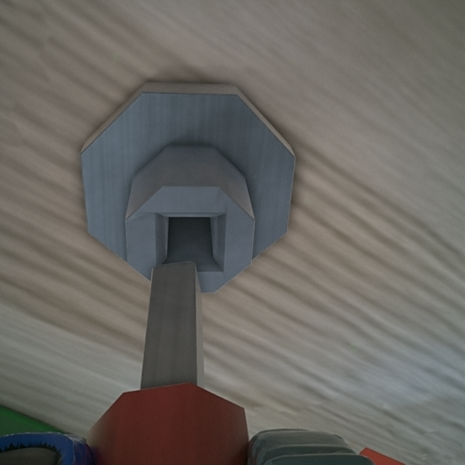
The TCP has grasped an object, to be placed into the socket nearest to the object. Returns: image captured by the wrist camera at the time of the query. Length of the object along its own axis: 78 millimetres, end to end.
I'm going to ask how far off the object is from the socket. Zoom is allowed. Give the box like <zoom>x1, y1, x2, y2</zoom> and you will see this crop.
<zoom>20, 170, 290, 440</zoom>
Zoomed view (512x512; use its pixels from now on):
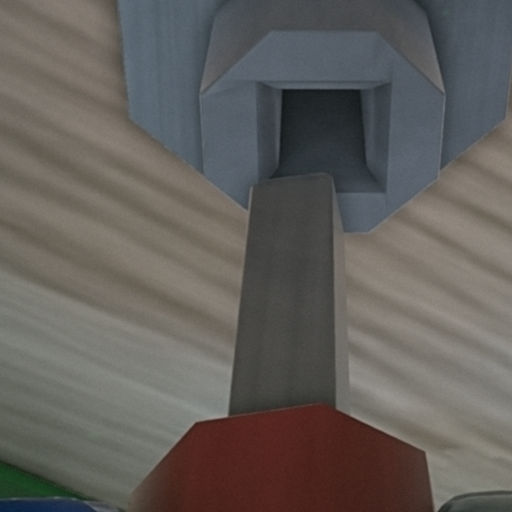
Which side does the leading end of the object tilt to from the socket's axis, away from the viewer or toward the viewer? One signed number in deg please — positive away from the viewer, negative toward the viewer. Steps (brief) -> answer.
If it were straight, the object would be seen about 35° from end-on
It's seen about 36° from end-on
Its tail end leans 36 - 35 = 1° away from the viewer, so its leading end points toward the viewer
=> -1
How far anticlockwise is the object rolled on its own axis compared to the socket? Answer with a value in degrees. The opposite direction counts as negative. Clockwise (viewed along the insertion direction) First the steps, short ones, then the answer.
Across its leading end, its midline runs from (261, 205) to (335, 194)
Matched to the socket, that would run from (260, 200) to (336, 200)
So it's rolled about 10° anticlockwise
=> 10
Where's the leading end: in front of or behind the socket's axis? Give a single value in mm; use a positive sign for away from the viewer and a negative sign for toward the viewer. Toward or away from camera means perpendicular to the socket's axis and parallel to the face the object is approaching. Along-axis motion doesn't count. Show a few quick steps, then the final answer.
Leading end at (298, 200), socket at (323, 138)
Gap along the axis ≈ 6.9 mm
Pushed straight in, it lands at (299, 161)
Its miss has a component of 22.3 px away from the viewer
Scale that way ≈ 8.41 px/mm
Offset = 22.3 / 8.41 = 2.7 mm
=> 2.7
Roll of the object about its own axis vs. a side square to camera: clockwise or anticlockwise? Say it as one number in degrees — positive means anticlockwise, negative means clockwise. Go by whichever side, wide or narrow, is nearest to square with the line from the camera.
12
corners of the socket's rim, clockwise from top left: (261, 85), (385, 86), (381, 188), (264, 188)
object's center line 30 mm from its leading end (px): (291, 451)
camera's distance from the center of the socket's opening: 10.1 cm
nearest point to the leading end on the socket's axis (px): (324, 176)
